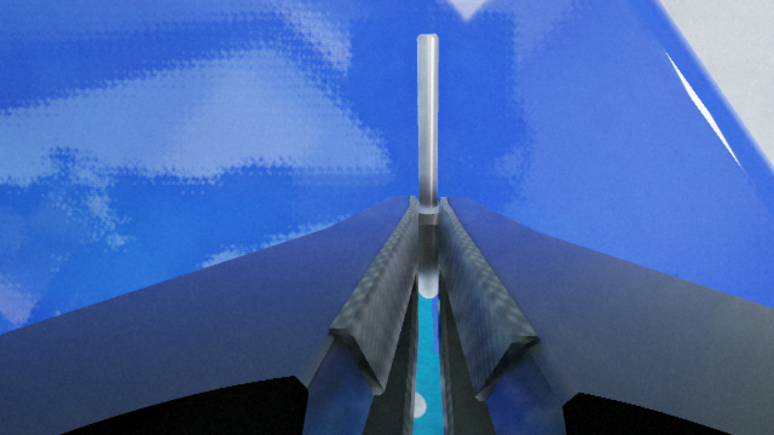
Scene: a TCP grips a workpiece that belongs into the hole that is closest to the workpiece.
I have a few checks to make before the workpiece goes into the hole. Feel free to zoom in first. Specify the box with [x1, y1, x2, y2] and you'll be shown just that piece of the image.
[190, 85, 540, 435]
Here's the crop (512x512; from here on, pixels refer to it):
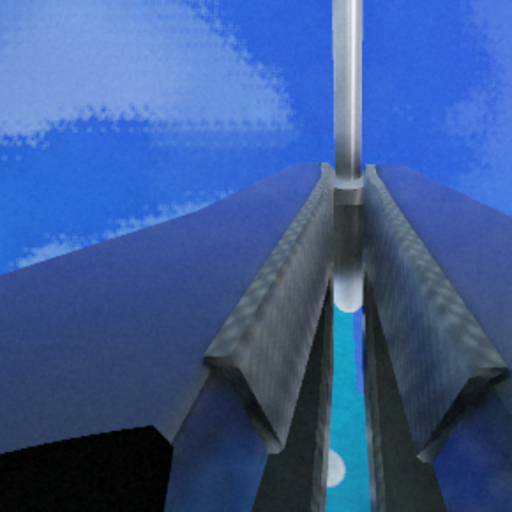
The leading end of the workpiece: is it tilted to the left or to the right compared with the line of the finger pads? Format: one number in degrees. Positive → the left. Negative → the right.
-1
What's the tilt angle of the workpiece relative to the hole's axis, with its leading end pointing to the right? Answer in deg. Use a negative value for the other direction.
9
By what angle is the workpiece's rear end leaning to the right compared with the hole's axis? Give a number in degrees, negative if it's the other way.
-9
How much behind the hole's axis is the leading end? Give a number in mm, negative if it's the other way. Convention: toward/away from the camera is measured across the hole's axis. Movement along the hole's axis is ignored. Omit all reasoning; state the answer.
-3
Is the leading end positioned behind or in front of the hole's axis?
in front
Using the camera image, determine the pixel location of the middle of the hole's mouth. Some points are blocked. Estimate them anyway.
[322, 466]
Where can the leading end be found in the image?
[348, 307]
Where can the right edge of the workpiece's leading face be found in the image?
[364, 308]
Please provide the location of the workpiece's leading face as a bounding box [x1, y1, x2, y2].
[333, 298, 364, 317]
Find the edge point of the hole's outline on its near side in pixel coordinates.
[319, 485]
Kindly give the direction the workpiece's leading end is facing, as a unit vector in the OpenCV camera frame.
[0.05, 0.90, 0.44]
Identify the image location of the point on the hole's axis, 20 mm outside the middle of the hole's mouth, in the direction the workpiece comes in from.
[338, 379]
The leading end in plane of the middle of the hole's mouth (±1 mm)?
no
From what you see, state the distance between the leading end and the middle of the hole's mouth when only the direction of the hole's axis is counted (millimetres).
36
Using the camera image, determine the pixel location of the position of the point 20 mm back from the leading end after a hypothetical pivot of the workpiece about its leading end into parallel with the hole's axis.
[372, 177]
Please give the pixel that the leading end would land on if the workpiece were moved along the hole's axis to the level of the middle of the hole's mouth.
[316, 483]
